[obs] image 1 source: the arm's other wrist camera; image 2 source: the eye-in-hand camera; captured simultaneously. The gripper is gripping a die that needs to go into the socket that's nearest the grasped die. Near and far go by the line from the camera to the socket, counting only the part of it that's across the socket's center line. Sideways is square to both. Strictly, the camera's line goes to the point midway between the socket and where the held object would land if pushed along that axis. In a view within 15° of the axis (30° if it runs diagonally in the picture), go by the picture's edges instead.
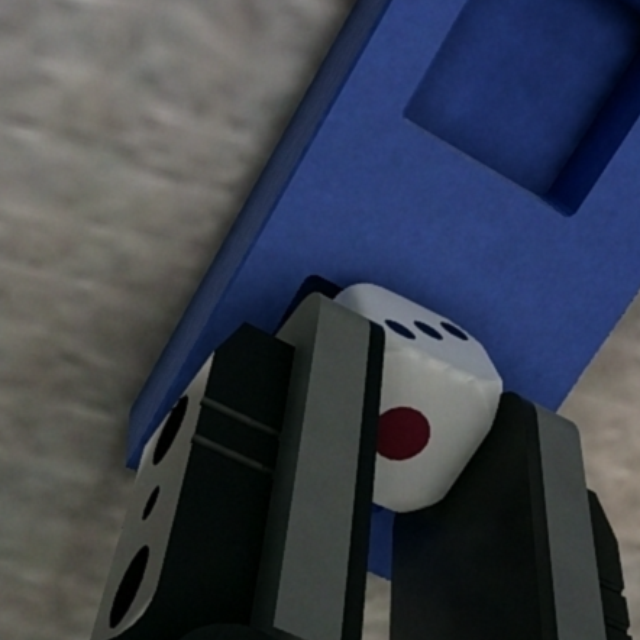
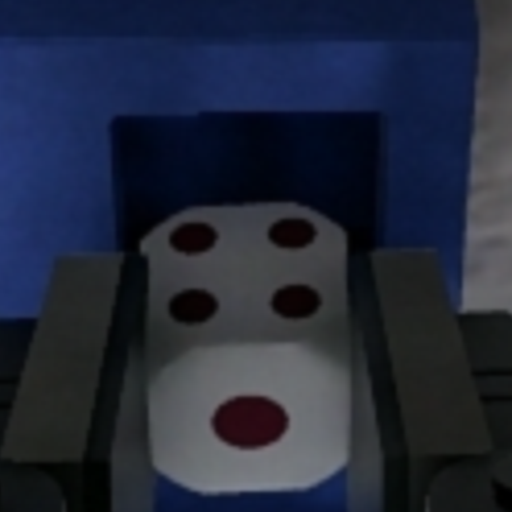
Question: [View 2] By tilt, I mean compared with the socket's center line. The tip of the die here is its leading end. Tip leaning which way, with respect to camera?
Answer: Away from the camera.
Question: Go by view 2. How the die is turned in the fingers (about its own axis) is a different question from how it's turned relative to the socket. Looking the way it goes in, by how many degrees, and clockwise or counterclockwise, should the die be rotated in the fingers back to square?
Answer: It should be rotated 2° clockwise back to square.
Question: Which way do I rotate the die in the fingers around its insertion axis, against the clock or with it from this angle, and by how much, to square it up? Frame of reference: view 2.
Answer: With the clock, 2°
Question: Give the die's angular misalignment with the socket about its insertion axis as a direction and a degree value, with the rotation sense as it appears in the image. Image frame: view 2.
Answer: anticlockwise 2 deg
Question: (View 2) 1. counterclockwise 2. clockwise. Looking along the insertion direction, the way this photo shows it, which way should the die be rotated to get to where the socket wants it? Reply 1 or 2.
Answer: 2
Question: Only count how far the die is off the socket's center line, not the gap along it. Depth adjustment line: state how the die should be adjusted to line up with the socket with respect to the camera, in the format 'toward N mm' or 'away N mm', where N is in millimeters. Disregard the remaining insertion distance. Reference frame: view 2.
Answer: toward 5.6 mm
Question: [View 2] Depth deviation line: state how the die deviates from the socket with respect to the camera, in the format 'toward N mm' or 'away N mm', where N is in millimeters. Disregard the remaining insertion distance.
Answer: away 5.6 mm
